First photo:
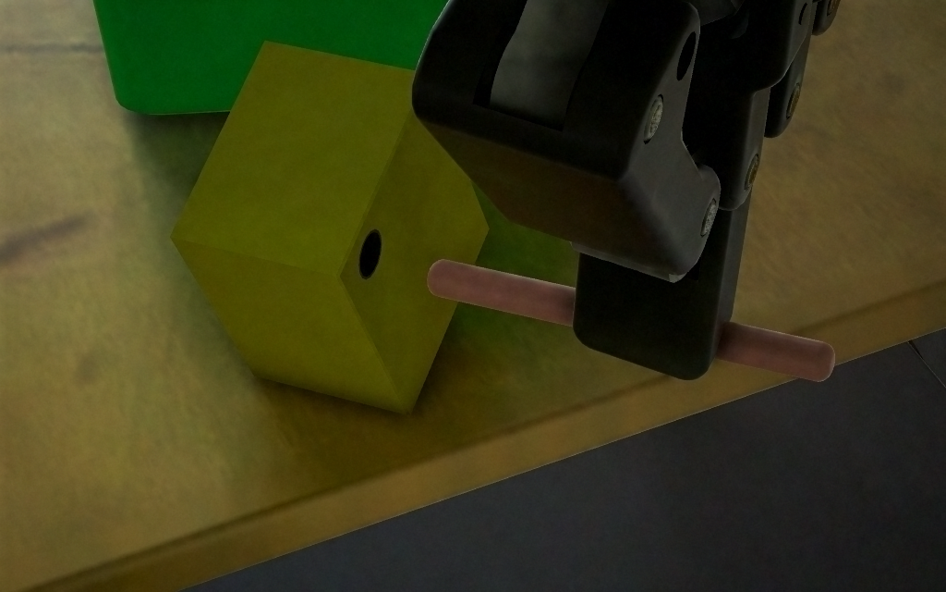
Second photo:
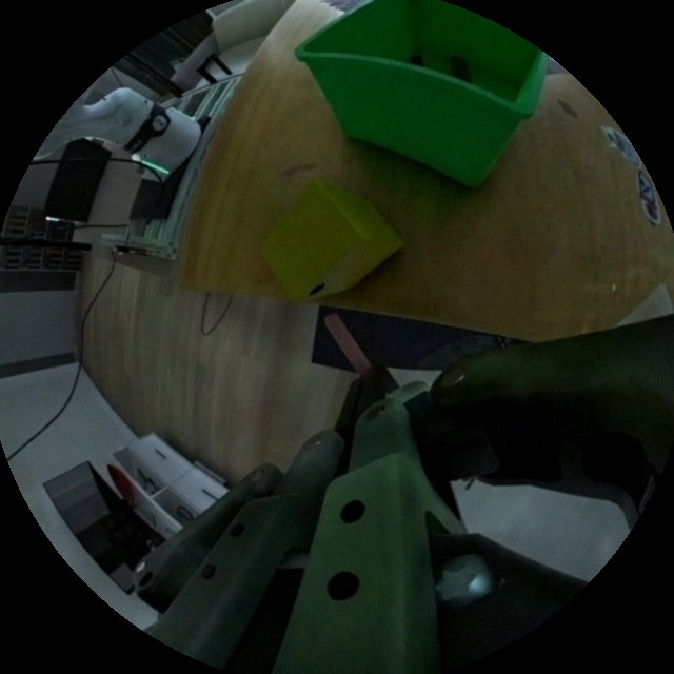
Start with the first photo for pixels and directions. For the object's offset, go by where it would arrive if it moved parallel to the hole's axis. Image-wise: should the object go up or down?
Up
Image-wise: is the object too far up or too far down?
Too far down
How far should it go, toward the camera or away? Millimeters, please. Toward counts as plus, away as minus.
-2 mm
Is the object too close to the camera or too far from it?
Too close
